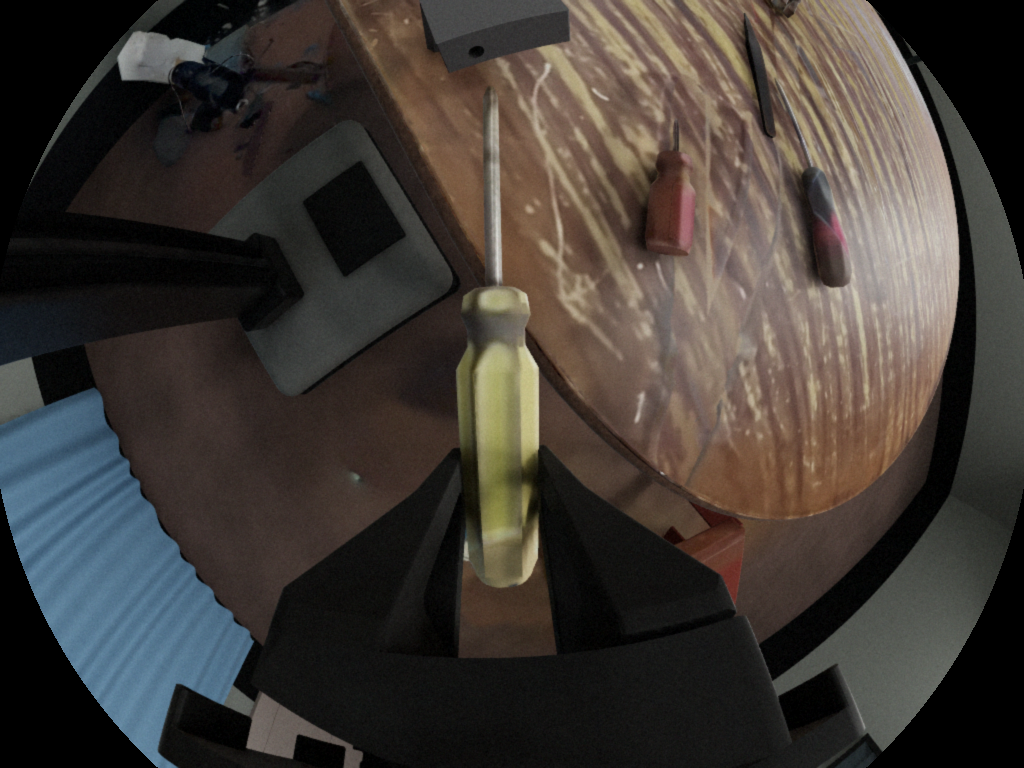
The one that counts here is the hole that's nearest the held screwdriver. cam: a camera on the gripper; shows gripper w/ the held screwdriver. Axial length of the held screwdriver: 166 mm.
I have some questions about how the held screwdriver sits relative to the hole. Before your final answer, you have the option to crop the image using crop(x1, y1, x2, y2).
crop(420, 30, 550, 160)
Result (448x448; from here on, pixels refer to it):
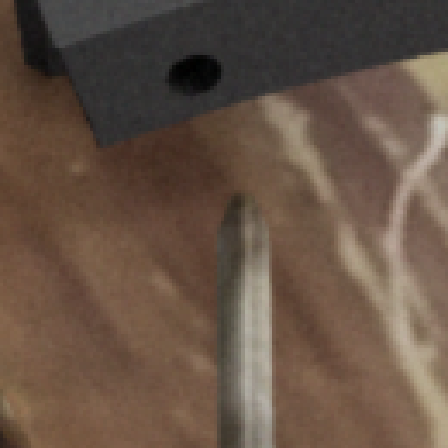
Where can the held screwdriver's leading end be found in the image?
(242, 194)
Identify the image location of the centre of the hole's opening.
(194, 75)
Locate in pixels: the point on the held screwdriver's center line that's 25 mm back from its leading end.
(243, 406)
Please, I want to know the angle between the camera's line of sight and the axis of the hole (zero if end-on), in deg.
36°
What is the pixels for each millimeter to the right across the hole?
9.8
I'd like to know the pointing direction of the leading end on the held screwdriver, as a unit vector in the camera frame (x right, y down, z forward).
[-0.02, -0.99, -0.17]
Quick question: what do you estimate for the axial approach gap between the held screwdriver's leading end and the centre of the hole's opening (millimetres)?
20.2 mm
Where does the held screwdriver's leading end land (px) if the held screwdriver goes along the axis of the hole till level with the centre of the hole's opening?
(193, 89)
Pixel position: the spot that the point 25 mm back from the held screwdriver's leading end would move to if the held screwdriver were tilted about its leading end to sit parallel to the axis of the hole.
(317, 365)
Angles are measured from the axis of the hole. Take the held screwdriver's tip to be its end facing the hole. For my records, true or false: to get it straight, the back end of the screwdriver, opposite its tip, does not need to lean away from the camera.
True
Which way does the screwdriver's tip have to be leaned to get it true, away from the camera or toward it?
Away
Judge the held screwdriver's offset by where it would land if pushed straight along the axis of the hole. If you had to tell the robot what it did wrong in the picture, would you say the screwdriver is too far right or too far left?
I'd say it's too far left.
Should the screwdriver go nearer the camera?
Yes
